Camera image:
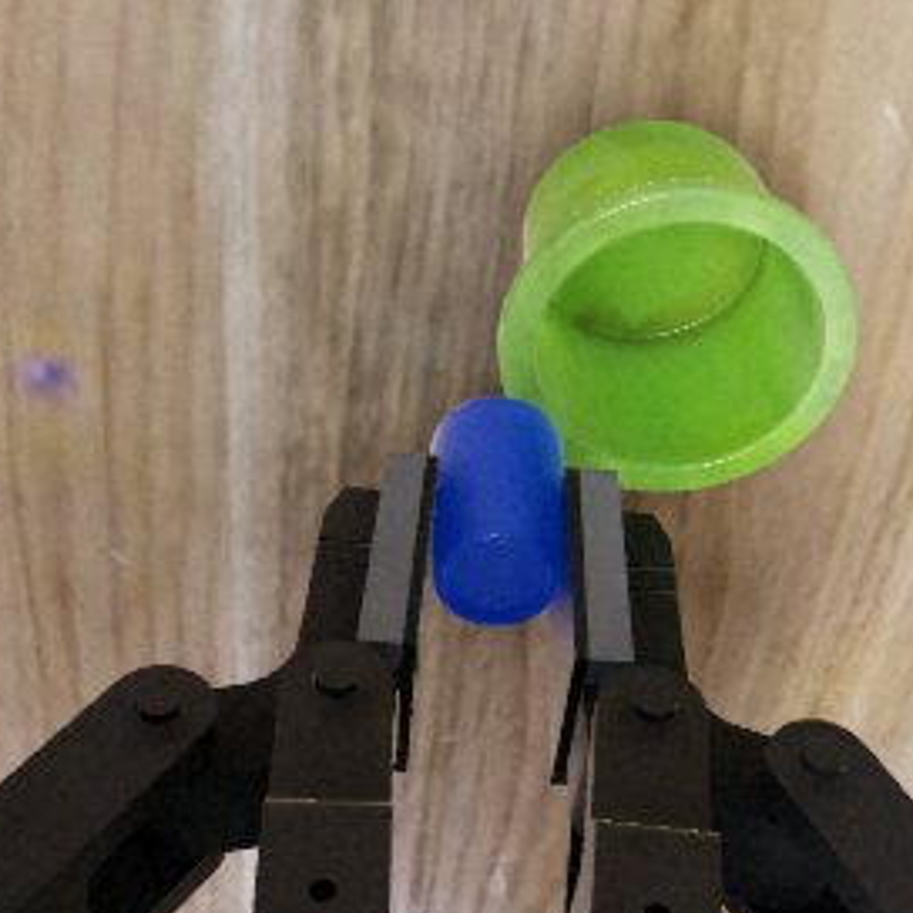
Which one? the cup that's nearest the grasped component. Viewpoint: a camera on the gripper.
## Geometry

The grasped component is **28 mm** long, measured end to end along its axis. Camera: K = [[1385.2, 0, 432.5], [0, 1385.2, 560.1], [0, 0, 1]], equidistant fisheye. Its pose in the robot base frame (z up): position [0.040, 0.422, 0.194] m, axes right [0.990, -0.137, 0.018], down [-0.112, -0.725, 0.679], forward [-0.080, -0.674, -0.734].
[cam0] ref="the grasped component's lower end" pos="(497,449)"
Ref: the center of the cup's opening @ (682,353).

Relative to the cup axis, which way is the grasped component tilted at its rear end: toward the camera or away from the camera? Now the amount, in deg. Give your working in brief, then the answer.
Leading end at (497,449)
20 mm back along its center line: (496,542)
If it were straight, that would be at (505,544)
The difference has a component of 3.7 px toward the camera
At about 5.76 px/mm, that's 3.7 / 5.76 = 0.6 mm
Its rear end leans asin(0.6 / 20) = 2° that way, so its leading end points away from the camera
Final answer: toward, 2 deg
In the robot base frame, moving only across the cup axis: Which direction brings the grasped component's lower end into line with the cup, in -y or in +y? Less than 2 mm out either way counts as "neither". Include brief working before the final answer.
Move right ≈ 28.0 mm, along [1.00, 0.08, 0.00]
Move away from the camera ≈ -6.1 mm, along [0.08, -1.00, 0.00]
y: 28.0 × 0.08 + -6.1 × -1.0 = 8.3 mm
Final answer: +y
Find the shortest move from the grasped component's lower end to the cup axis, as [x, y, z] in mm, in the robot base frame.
[27.5, 8.2, 0.0]
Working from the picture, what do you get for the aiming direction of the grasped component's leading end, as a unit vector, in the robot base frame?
[0.05, -0.03, -1.00]
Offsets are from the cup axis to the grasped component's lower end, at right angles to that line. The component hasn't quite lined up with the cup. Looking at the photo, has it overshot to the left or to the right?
It has overshot to the left.
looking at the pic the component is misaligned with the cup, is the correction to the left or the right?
to the right
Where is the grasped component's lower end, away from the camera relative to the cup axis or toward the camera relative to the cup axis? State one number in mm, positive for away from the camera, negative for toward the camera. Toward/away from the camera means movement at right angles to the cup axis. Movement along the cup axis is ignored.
6.1
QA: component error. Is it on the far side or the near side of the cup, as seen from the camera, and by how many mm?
Far side, 6.1 mm
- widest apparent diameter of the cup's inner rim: 294 px
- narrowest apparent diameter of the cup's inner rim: 239 px
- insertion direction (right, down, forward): [-0.02, -0.68, 0.73]
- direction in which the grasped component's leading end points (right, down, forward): [0.04, -0.66, 0.75]
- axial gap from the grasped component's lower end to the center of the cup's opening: 6.6 mm
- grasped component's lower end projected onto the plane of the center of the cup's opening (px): (494,421)
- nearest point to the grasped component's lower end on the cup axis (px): (689,380)
